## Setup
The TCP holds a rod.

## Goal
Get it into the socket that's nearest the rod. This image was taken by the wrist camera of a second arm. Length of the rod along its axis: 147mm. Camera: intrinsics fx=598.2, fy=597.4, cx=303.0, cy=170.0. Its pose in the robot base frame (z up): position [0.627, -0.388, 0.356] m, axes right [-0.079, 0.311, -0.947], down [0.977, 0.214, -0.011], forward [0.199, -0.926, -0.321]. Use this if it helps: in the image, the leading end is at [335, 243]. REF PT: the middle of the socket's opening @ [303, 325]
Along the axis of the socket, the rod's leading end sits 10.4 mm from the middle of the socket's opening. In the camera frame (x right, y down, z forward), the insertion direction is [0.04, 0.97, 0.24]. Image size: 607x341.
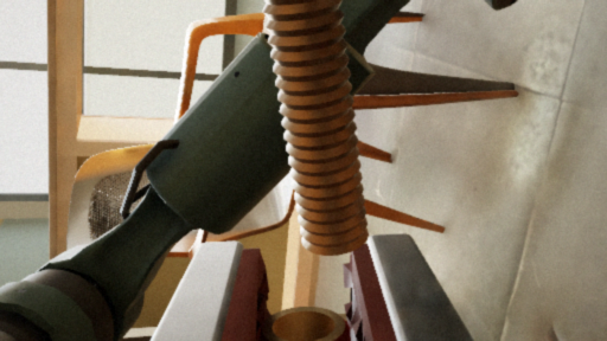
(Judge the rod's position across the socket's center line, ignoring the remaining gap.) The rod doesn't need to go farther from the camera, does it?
Yes, it does.

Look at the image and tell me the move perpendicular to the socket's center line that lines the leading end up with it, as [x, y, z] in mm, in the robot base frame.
[0.3, -4.5, 2.2]

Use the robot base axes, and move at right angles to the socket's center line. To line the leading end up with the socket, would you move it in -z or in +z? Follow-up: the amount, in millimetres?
+z, 2.2 mm

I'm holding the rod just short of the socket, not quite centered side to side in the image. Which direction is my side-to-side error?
Rightward.

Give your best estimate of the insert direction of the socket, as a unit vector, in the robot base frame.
[0.99, 0.00, -0.13]

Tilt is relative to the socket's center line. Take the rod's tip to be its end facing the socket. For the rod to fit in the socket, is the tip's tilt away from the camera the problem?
Yes

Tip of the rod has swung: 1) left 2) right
2

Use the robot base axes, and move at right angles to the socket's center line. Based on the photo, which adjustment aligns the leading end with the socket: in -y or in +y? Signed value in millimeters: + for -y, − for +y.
4.5

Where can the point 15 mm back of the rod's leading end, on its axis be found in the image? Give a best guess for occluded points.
[314, 93]

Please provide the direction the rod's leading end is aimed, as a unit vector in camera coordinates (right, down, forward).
[0.14, 0.89, 0.43]

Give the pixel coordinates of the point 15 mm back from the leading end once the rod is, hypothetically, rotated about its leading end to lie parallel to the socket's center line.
[330, 84]
